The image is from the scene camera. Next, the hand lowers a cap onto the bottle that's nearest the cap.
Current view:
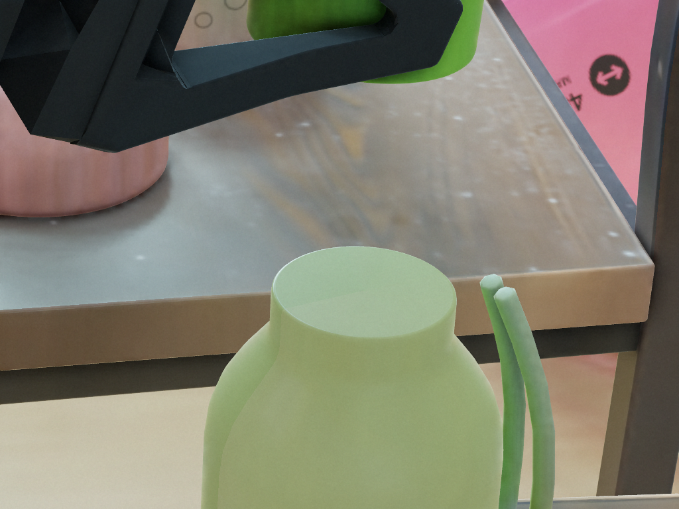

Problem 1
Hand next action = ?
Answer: Swing the cap's top 3.8° left, pivoting on its bottom. Shift the cap 4 mm right and 2 mm away from the camera. Then guide it straight on.
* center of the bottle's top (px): (364, 290)
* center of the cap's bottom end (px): (360, 36)
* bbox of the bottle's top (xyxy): [271, 244, 456, 339]
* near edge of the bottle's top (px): (361, 339)
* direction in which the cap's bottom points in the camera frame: [-0.12, 0.87, 0.47]
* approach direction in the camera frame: [-0.05, 0.87, 0.49]
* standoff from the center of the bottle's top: 62 mm
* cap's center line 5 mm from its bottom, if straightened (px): (362, 14)
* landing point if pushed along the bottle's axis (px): (345, 294)
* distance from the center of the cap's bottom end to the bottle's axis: 5 mm
